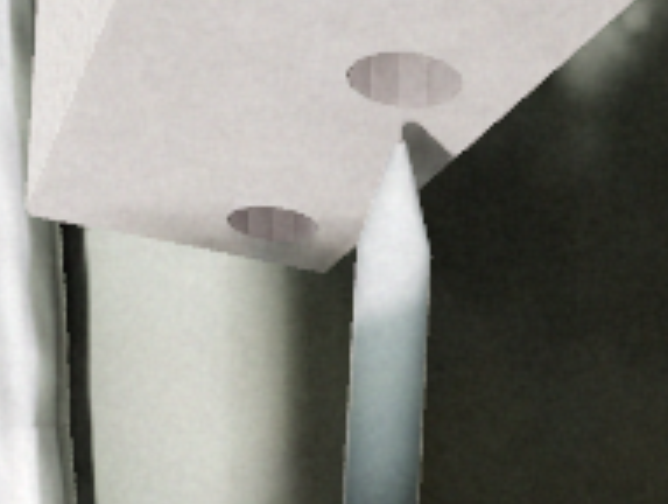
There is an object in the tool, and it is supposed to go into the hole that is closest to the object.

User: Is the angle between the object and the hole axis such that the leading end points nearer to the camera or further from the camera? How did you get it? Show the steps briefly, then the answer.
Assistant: Leading end at (399, 146)
20 mm back along its center line: (387, 413)
If it were straight, that would be at (388, 423)
The difference has a component of 7.9 px nearer to the camera
At about 3.43 px/mm, that's 7.9 / 3.43 = 2.3 mm
Its tail end leans asin(2.3 / 20) = 7° that way, so its leading end points further from the camera
Final answer: further
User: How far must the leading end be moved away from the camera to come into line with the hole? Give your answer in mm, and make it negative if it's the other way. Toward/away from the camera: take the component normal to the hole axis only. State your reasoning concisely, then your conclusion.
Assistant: Leading end at (399, 146), hole at (405, 80)
Gap along the axis ≈ 3.1 mm
Pushed straight in, it lands at (400, 104)
Its miss has a component of 23.6 px further from the camera
Scale that way ≈ 6.72 px/mm
Offset = 23.6 / 6.72 = 3.5 mm
Final answer: -3.5
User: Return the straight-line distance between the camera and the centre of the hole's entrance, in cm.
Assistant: 10.4 cm
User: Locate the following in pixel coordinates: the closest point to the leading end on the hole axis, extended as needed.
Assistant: (403, 124)
